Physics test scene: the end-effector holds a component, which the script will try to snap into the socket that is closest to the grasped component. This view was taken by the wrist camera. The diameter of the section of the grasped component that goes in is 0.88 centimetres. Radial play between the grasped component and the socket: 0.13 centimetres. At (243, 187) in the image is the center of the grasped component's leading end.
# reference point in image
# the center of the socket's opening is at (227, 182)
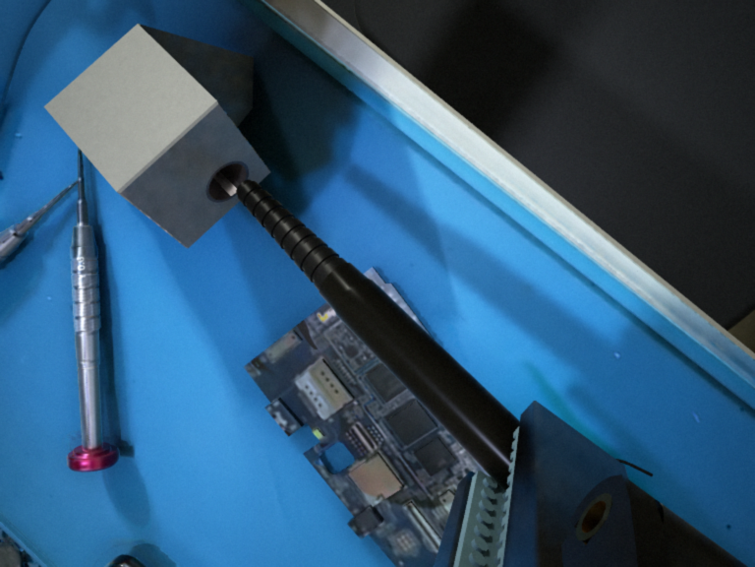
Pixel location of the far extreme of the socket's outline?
(237, 191)
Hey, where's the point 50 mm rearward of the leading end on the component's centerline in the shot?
(375, 318)
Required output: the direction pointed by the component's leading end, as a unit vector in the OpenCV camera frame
[-0.68, -0.66, 0.33]
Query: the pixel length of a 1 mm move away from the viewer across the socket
2.4
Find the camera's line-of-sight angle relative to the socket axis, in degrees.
53°
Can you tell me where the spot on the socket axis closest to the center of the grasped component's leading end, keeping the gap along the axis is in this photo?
(233, 188)
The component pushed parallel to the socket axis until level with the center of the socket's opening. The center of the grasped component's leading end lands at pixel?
(237, 180)
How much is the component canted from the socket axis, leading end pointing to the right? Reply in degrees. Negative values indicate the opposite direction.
-1
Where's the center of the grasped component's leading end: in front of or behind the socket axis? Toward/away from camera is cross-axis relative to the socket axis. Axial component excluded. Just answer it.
Behind
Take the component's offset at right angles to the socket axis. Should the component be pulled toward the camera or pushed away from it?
pulled
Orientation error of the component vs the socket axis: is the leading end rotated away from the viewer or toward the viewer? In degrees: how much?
Toward, 4°
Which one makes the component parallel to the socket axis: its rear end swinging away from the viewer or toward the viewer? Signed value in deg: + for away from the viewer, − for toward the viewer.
-4
